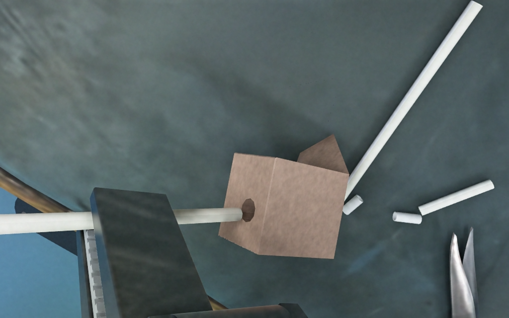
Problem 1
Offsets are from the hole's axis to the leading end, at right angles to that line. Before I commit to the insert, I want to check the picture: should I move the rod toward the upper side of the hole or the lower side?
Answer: Move it toward the upper side in the picture.

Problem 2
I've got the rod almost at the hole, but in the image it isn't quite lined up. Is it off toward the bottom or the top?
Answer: bottom

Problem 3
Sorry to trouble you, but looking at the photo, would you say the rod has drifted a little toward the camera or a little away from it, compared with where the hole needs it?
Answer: away

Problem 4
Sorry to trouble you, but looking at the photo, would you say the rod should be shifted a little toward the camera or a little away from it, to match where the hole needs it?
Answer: toward

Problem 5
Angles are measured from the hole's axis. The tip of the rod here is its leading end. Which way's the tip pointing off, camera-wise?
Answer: Away from the camera.

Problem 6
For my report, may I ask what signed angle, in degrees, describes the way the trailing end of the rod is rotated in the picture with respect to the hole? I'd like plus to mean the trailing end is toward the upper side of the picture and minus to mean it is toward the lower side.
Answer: -7°
